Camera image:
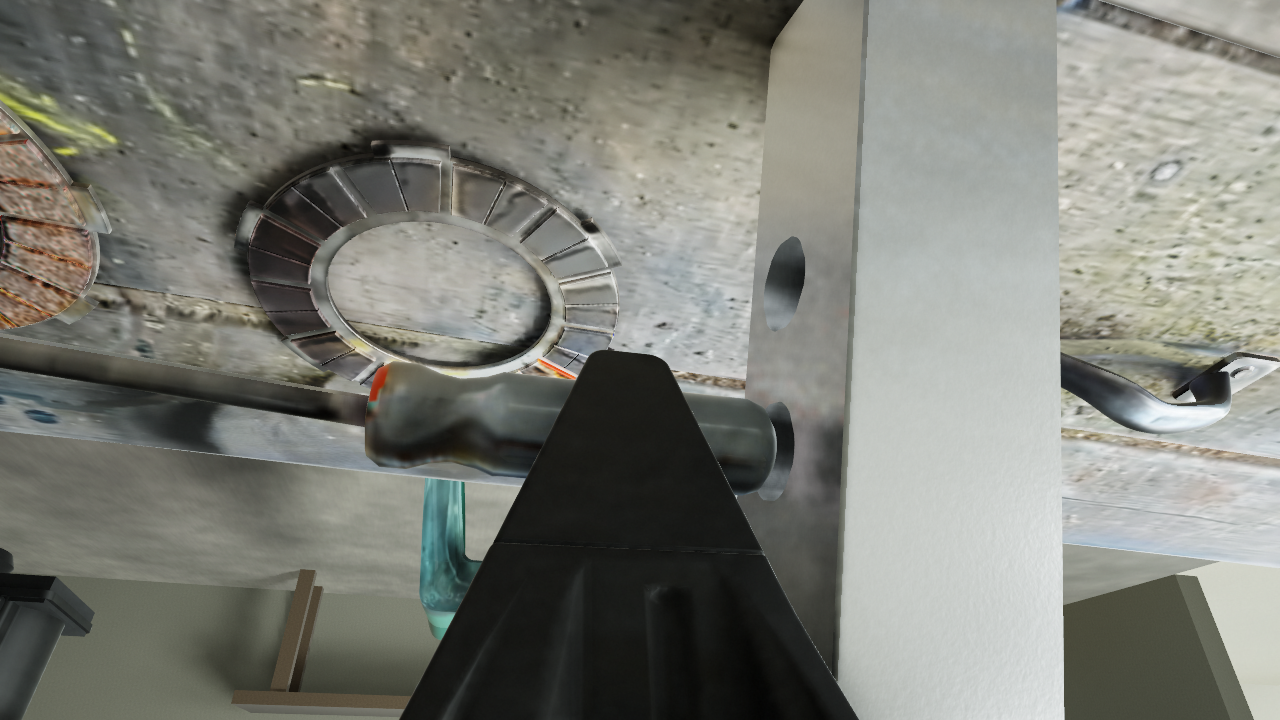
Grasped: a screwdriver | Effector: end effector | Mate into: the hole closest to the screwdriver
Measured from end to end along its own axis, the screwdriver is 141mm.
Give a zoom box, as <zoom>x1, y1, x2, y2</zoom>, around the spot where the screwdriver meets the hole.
<zoom>440, 140, 1020, 720</zoom>
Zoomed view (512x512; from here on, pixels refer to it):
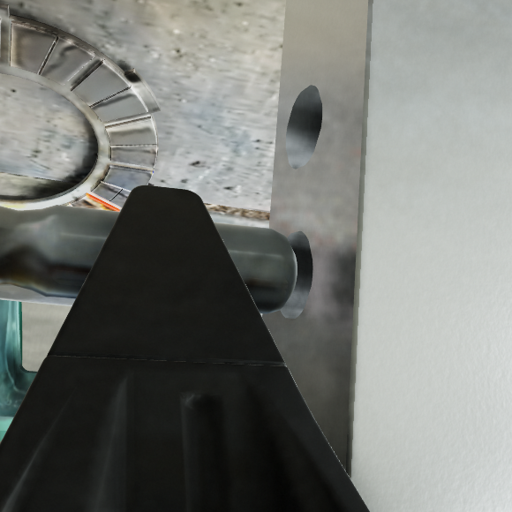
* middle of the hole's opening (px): x=293, y=274
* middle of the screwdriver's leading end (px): x=287, y=275
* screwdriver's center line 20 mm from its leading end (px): x=174, y=260
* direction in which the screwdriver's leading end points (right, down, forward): [0.97, 0.14, 0.20]
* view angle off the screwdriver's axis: 67.8°
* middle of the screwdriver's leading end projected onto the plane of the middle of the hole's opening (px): x=302, y=276

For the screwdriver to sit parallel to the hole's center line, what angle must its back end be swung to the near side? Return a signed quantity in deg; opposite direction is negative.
1.5

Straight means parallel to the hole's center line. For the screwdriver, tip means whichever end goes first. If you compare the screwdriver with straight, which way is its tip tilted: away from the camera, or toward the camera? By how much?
Toward the camera, 1.5 degrees

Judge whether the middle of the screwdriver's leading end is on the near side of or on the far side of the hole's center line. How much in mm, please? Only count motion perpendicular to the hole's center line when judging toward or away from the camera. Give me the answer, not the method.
3.8 mm to the near side

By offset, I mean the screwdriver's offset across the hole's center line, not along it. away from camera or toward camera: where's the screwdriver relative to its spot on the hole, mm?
toward camera, 3.8 mm
